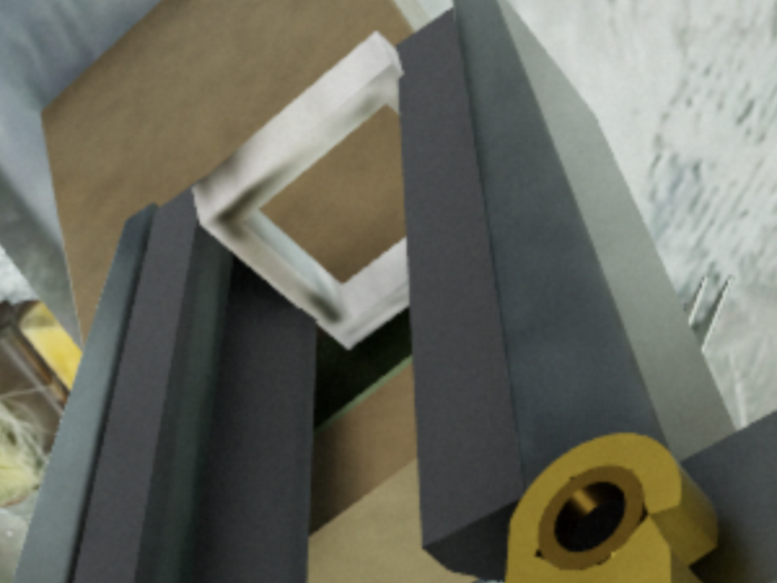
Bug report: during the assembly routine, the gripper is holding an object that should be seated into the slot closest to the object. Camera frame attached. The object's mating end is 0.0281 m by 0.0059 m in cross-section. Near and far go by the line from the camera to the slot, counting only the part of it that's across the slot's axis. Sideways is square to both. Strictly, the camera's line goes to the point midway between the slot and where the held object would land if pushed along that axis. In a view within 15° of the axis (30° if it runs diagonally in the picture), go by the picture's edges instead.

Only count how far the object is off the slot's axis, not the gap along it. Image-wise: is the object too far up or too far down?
Too far up
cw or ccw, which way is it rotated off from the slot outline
cw
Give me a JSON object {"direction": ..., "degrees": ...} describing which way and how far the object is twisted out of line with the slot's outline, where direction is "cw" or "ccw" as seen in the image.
{"direction": "cw", "degrees": 4}
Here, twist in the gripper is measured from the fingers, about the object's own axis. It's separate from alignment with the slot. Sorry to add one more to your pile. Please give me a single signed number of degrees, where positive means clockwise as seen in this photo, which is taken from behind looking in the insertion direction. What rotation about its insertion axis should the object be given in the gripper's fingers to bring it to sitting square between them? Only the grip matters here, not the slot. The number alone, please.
6
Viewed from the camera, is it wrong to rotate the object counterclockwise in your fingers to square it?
Yes
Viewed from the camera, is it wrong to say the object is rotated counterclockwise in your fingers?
No
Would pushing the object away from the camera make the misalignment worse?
No
